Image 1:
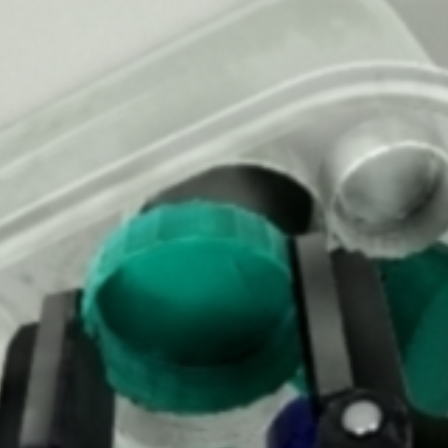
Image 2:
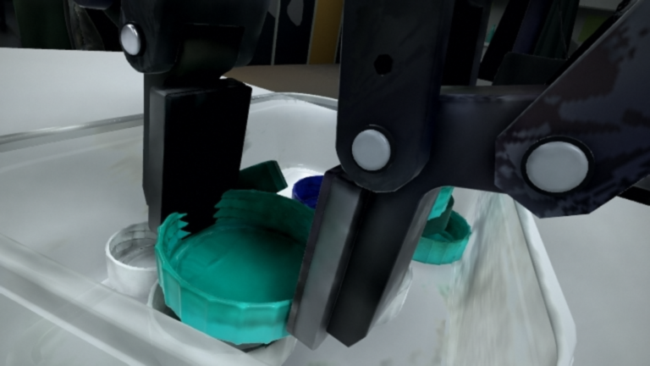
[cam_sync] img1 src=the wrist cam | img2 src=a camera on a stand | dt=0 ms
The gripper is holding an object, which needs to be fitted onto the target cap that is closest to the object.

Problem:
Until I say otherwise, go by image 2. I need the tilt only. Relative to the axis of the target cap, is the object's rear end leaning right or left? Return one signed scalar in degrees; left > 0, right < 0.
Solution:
-2.6
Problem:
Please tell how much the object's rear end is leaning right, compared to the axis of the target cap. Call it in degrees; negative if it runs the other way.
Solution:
2.6
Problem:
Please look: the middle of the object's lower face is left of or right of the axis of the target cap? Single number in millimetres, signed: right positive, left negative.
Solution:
4.1
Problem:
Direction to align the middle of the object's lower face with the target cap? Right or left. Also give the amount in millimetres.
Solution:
Left, 4.1 mm
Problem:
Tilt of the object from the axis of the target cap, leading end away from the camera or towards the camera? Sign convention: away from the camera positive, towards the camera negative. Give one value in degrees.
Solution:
5.7
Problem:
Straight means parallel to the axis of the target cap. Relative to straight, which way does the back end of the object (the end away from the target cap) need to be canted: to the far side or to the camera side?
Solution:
Far side
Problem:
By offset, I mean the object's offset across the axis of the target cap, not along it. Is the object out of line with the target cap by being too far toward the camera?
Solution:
Yes
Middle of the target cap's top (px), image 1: (229, 249)
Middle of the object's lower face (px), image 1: (197, 289)
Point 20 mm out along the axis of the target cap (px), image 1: (246, 321)
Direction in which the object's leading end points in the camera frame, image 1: [-0.01, -0.63, 0.77]
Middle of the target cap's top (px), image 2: (231, 291)
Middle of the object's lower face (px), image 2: (249, 275)
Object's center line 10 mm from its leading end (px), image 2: (255, 243)
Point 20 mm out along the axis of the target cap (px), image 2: (236, 227)
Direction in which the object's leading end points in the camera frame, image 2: [-0.22, 0.85, 0.47]
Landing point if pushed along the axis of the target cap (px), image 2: (246, 308)
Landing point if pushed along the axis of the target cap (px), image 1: (190, 252)
